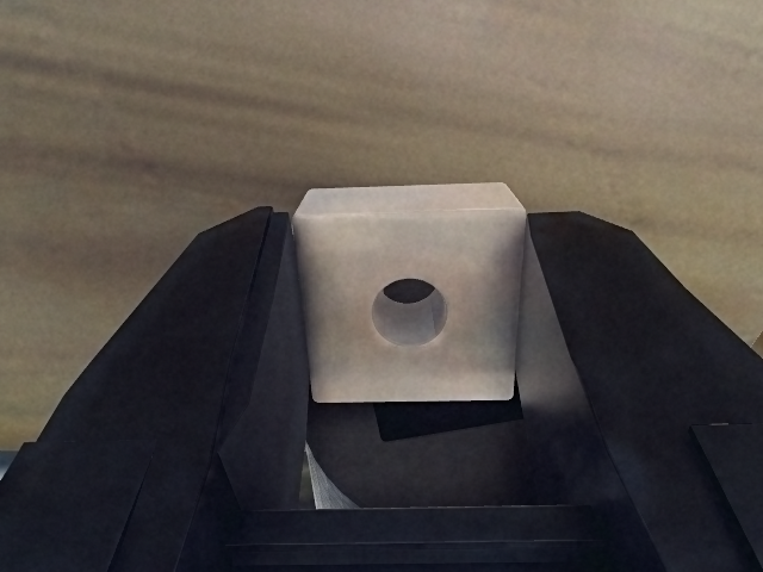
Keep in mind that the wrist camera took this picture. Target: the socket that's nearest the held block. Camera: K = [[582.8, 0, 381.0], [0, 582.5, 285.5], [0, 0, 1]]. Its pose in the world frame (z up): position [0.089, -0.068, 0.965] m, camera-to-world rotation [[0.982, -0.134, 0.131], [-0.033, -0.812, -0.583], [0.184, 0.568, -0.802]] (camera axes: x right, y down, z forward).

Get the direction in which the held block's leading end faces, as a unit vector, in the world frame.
[-0.04, -0.97, 0.22]
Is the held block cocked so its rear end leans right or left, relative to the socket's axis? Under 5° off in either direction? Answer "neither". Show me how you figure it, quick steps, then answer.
Leading end at (411, 376)
20 mm back along its center line: (409, 257)
If it were straight, that would be at (410, 272)
The difference has a component of 3.0 px left
At about 7.03 px/mm, that's 3.0 / 7.03 = 0.4 mm
Its rear end leans asin(0.4 / 20) = 1° that way, so its leading end points right
Final answer: neither
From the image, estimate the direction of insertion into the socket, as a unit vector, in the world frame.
[0.00, -1.00, 0.00]
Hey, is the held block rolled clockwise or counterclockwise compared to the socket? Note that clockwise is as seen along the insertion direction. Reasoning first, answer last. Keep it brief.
Across its leading end, its midline runs from (318, 377) to (505, 374)
Matched to the socket, that would run from (317, 387) to (500, 365)
So it's rolled about 11° clockwise
Final answer: clockwise
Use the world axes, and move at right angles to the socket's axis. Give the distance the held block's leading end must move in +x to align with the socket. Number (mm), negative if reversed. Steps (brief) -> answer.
Move right ≈ 9.0 mm, along [0.96, 0.00, 0.29]
Move away from the camera ≈ 2.6 mm, along [0.29, 0.00, -0.96]
x: 9.0 × 0.96 + 2.6 × 0.29 = 9.4 mm
Final answer: 9.4
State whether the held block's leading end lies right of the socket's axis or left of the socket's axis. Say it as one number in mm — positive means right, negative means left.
-9.0
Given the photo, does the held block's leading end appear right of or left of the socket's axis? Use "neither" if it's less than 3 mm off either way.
left
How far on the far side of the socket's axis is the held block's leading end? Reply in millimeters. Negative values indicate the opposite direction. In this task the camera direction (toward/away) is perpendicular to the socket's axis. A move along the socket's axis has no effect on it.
-2.6
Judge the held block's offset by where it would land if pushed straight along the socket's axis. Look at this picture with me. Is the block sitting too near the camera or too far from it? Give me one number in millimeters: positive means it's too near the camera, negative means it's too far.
+2.6 mm
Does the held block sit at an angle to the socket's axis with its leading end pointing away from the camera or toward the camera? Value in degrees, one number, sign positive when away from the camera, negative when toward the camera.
-13
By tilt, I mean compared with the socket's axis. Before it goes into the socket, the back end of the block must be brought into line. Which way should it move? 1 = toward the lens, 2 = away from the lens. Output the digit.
1
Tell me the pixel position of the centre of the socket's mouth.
(466, 387)
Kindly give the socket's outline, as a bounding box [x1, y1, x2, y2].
[364, 341, 579, 442]
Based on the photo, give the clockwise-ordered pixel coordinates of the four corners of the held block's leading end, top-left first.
(323, 354), (497, 351), (514, 402), (311, 404)
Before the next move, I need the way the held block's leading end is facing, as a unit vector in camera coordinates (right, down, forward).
[0.03, 0.92, 0.38]
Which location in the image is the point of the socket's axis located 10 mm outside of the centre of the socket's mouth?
(470, 341)
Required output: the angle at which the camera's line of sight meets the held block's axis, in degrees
59°
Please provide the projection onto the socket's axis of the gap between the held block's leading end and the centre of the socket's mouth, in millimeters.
4.3 mm
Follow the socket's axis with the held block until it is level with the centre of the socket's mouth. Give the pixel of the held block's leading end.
(411, 395)
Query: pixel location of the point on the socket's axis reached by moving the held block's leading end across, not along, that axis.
(468, 367)
